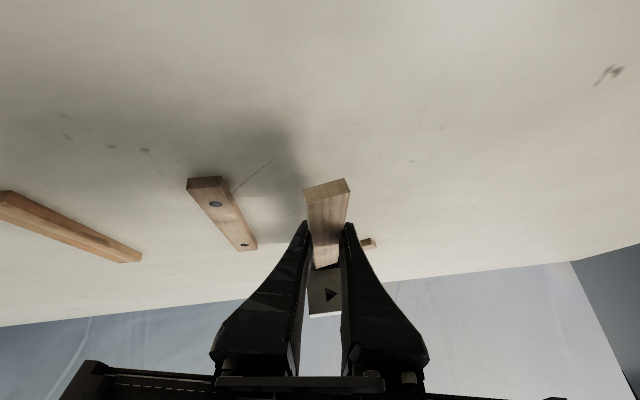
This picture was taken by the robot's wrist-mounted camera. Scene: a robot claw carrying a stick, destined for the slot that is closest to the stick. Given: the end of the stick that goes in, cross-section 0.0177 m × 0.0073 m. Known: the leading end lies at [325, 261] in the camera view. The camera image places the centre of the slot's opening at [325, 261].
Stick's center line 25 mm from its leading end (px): [325, 252]
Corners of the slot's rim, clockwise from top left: [312, 256], [337, 253], [339, 266], [313, 269]
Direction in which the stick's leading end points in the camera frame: [0.01, 0.47, 0.88]
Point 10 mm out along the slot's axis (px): [326, 258]
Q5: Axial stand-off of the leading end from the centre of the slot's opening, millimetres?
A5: Unclear when looking along the axis: probably 0 to 18 mm. A side view would help.
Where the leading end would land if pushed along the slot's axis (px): [325, 261]
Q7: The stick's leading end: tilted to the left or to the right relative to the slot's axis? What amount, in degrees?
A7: 1 degree right
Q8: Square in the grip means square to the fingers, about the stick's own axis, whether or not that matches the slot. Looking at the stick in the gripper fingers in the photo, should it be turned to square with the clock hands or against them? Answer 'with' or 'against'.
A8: with
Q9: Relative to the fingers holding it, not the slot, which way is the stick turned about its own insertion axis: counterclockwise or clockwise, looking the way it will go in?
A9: Counterclockwise
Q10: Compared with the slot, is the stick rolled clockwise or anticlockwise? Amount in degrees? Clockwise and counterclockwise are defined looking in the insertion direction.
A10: 11 degrees anticlockwise
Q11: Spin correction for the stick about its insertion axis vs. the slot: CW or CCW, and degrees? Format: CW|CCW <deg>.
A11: CW 11
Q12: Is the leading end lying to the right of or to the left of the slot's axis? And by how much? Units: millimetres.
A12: 0 mm
